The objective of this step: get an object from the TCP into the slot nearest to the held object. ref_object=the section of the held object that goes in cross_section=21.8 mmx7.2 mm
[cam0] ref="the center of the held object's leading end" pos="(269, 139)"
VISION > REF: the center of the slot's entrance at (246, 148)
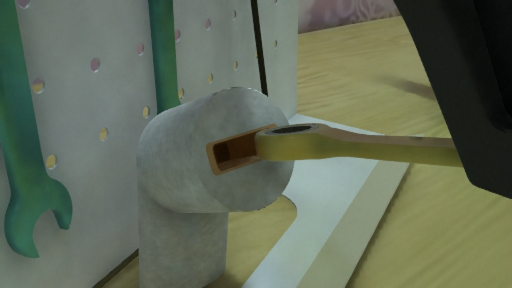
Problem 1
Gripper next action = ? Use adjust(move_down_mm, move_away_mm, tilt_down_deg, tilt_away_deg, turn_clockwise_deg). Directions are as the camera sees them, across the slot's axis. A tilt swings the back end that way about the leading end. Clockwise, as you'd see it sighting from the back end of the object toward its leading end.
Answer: adjust(1.3, -6.8, -9, -1, -3)
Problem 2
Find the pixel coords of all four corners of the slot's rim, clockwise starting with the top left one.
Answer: (211, 145), (271, 126), (278, 151), (219, 172)
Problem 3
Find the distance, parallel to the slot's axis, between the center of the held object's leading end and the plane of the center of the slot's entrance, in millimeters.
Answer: 3 mm
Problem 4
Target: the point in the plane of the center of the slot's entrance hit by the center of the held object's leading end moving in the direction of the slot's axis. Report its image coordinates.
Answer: (263, 140)
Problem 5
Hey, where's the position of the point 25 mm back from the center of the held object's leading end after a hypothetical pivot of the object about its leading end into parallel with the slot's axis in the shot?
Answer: (323, 129)
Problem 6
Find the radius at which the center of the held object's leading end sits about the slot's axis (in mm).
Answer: 7
